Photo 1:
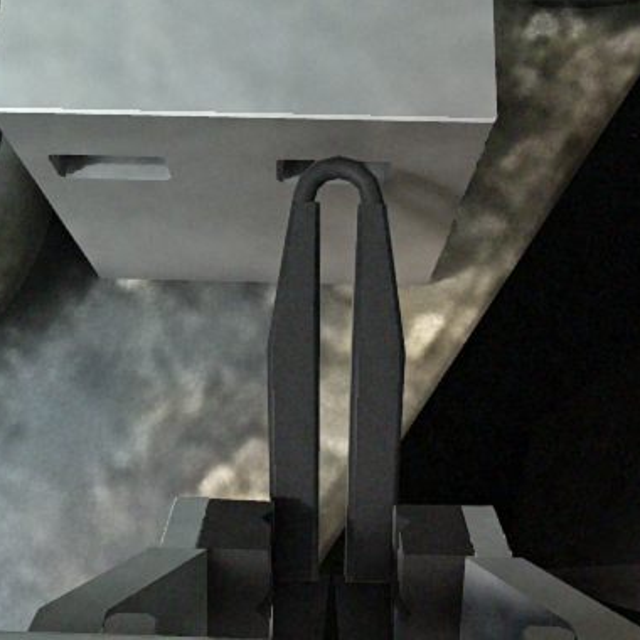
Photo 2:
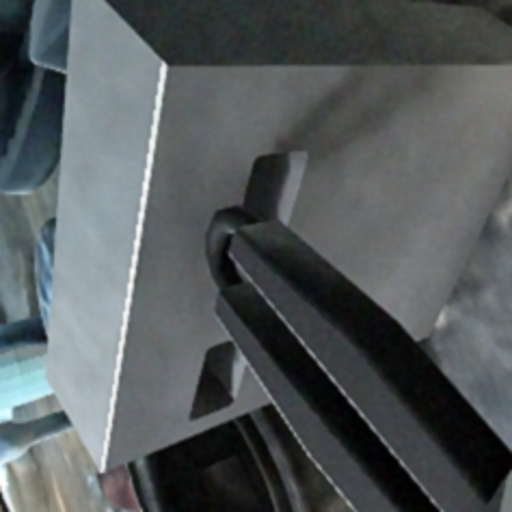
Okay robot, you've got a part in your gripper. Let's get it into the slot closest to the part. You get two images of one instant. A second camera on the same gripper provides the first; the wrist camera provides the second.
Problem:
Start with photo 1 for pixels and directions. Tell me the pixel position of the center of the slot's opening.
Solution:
[334, 172]
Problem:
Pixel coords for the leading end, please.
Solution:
[338, 156]
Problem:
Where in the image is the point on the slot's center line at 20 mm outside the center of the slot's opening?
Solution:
[332, 276]
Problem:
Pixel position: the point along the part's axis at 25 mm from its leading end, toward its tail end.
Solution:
[336, 296]
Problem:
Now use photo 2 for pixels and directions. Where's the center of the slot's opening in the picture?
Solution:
[268, 208]
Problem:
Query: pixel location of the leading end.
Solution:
[211, 225]
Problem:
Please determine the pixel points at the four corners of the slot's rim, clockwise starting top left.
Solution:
[254, 156], [310, 149], [279, 252], [227, 264]
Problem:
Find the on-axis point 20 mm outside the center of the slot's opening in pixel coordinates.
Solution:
[341, 286]
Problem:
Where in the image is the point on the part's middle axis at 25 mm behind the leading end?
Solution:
[308, 338]
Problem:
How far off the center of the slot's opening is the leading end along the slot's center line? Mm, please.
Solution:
2 mm
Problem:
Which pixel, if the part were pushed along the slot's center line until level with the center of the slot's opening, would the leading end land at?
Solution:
[204, 216]
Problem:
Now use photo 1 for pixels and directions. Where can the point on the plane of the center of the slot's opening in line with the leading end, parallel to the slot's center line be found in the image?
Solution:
[339, 145]
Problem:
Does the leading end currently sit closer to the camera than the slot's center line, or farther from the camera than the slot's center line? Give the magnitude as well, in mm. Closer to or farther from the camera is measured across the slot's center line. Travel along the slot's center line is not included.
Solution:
11 mm closer
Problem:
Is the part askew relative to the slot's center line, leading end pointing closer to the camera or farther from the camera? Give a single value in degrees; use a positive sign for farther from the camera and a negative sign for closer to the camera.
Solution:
0
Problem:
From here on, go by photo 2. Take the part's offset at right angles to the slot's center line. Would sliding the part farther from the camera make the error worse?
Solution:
No
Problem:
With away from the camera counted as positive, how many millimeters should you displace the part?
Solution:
8 mm
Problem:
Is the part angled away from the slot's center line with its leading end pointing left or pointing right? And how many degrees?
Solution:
0°
